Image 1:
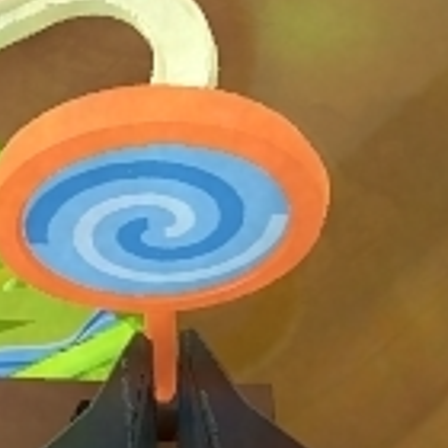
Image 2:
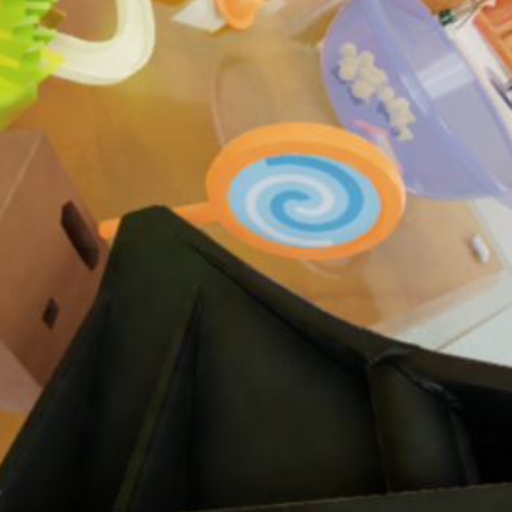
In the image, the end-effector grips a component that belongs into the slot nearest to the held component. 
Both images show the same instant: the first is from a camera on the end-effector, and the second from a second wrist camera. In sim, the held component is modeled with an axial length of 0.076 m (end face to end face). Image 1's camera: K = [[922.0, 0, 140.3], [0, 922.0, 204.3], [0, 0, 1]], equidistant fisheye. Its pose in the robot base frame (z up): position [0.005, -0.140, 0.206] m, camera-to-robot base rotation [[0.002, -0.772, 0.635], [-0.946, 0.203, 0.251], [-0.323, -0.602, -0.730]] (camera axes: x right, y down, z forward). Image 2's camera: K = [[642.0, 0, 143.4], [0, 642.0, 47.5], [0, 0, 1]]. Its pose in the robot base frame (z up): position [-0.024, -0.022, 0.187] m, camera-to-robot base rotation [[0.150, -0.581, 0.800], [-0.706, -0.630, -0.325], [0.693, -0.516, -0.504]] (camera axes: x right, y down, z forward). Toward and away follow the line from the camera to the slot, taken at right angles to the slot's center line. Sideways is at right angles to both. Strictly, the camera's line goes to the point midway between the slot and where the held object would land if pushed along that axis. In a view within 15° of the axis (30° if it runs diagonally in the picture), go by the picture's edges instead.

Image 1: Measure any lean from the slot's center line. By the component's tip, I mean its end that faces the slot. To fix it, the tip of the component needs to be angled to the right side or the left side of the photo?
It needs to be angled to the left side.

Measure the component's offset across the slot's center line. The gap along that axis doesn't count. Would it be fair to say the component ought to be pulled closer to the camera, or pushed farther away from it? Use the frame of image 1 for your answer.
pulled

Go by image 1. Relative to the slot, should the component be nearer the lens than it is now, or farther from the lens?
Nearer
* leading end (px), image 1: [162, 392]
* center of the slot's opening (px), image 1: [140, 421]
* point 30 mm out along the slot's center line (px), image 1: [175, 357]
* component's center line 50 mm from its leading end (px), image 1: [156, 232]
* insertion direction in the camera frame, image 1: [-0.17, 0.51, 0.84]
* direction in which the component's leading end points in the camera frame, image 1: [0.04, 0.58, 0.81]
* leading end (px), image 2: [100, 230]
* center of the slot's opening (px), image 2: [80, 236]
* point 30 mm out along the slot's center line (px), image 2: [193, 242]
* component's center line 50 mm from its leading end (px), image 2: [284, 198]
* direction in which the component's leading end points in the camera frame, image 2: [-0.85, 0.27, 0.44]
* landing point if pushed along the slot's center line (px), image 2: [91, 230]
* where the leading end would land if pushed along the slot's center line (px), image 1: [159, 397]
